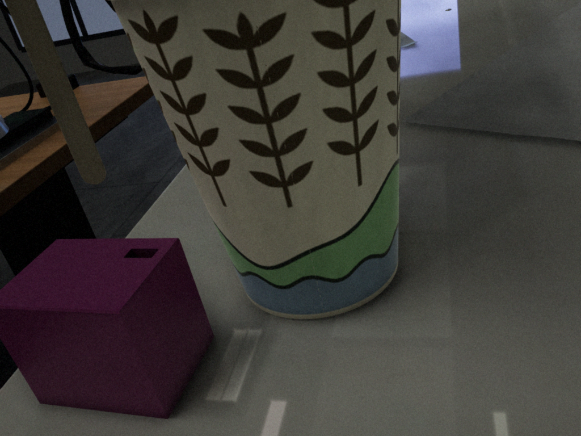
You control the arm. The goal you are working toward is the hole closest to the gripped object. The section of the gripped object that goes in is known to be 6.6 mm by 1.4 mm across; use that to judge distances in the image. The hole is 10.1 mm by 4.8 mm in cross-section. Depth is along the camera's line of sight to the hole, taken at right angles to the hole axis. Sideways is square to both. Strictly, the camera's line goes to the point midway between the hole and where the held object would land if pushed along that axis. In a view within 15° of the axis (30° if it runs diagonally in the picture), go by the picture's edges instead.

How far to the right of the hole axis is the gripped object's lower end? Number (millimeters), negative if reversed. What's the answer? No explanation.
-4
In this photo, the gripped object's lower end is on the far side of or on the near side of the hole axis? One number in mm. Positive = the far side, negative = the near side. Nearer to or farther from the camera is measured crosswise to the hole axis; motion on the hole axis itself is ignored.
0
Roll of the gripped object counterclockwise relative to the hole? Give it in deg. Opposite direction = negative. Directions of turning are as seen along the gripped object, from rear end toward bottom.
+26
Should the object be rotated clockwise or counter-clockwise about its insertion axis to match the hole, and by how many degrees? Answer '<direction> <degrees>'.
clockwise 26
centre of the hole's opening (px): [141, 253]
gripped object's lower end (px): [97, 183]
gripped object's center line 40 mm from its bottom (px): [36, 38]
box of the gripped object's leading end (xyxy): [87, 179, 107, 186]
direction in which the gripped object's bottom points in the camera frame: [0.20, 0.85, 0.49]
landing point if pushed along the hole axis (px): [129, 258]
